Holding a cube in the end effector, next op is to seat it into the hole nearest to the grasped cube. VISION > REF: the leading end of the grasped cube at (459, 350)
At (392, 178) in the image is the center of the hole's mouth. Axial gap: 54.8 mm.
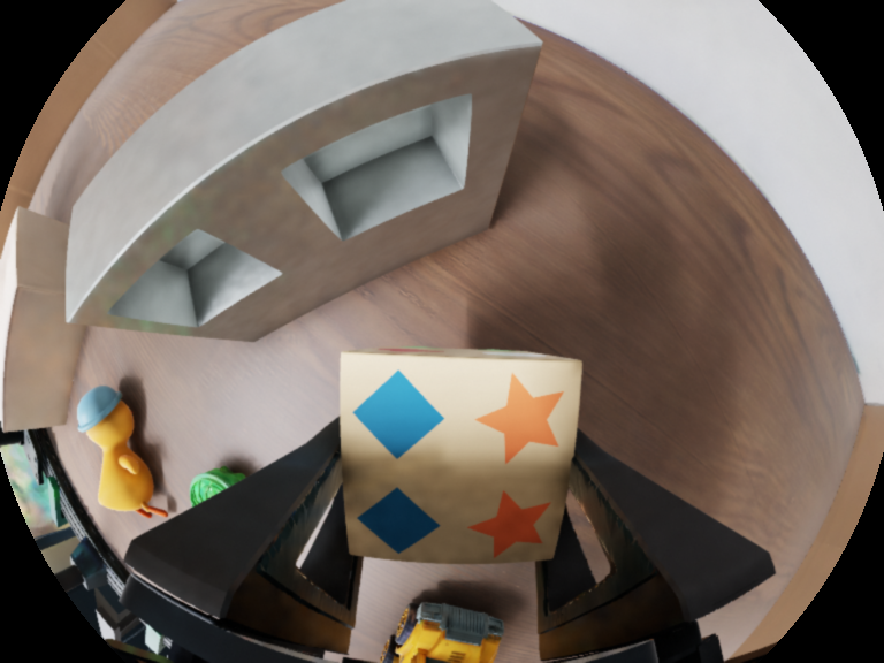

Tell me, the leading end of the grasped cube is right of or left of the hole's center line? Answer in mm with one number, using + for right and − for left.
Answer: -3.4
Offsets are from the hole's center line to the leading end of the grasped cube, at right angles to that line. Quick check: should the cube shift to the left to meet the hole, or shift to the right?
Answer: It should shift to the right.
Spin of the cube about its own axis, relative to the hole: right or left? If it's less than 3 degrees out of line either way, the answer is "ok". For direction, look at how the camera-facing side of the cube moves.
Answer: ok
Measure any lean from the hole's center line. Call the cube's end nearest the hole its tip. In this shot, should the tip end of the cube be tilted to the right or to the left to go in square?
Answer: It should be tilted to the left.
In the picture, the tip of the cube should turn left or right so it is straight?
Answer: left
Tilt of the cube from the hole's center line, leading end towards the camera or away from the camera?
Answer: Towards
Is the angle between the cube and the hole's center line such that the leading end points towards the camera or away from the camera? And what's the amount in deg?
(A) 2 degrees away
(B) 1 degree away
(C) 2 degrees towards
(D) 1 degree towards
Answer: C
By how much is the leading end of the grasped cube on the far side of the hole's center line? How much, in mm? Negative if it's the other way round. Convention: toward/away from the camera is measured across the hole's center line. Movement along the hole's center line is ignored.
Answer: 2.3
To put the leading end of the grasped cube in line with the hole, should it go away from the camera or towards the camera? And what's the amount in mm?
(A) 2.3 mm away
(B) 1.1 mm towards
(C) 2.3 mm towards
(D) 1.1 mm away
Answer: C
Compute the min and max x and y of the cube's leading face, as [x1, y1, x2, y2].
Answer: [339, 344, 584, 358]
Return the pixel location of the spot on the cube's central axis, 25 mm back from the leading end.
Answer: (455, 439)
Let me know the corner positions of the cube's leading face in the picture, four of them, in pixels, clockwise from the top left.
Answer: (339, 349), (387, 344), (526, 350), (584, 358)
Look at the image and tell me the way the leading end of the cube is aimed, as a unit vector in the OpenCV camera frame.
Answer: [0.04, -1.00, 0.02]
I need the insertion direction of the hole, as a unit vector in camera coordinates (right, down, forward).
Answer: [-0.41, -0.91, 0.08]
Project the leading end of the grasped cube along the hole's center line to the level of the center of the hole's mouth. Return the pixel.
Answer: (383, 186)
